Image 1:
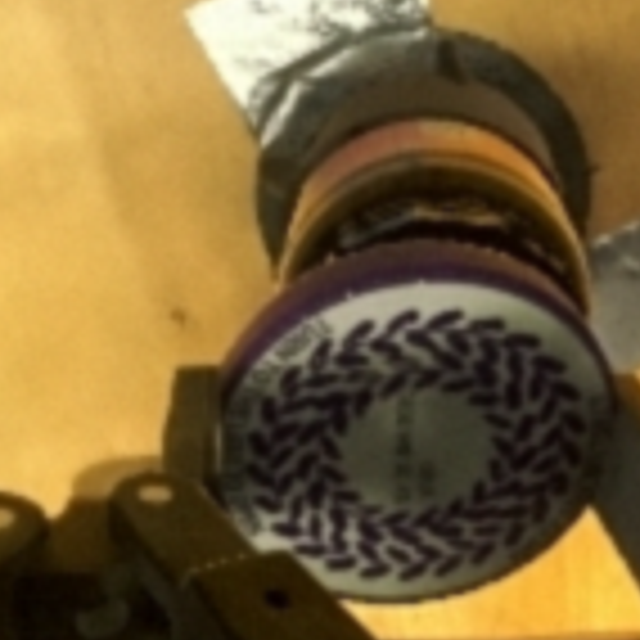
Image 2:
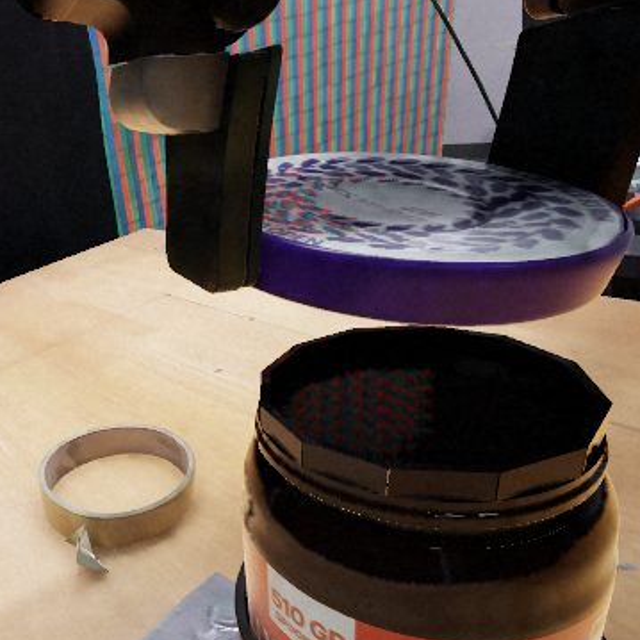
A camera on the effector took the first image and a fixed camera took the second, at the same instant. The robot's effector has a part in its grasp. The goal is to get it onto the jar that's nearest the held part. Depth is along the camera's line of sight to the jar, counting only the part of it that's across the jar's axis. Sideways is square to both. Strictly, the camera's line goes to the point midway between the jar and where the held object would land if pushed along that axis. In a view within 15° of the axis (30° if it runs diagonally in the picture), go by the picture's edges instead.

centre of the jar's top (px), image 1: (438, 367)
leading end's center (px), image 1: (409, 421)
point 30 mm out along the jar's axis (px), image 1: (445, 440)
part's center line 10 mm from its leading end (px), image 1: (418, 459)
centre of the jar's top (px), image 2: (410, 385)
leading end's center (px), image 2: (373, 246)
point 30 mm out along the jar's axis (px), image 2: (419, 248)
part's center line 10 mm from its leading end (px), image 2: (388, 194)
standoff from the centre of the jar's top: 31.3 mm
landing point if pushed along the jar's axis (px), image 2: (369, 386)
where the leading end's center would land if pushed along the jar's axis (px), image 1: (407, 347)

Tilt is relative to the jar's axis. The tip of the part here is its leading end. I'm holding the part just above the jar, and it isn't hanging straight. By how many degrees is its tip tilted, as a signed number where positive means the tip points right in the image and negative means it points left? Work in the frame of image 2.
-12°

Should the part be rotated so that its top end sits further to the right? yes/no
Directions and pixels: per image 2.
no

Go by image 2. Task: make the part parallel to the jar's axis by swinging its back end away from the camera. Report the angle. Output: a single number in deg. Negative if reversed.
1

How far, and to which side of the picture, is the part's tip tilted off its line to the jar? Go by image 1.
7° to the left

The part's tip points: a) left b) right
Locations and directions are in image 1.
a

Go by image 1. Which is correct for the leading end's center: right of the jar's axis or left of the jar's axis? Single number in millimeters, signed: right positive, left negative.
-5.7

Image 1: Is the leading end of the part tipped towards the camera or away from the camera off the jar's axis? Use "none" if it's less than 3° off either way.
towards

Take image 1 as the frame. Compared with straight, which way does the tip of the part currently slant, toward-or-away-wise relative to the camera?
Toward the camera
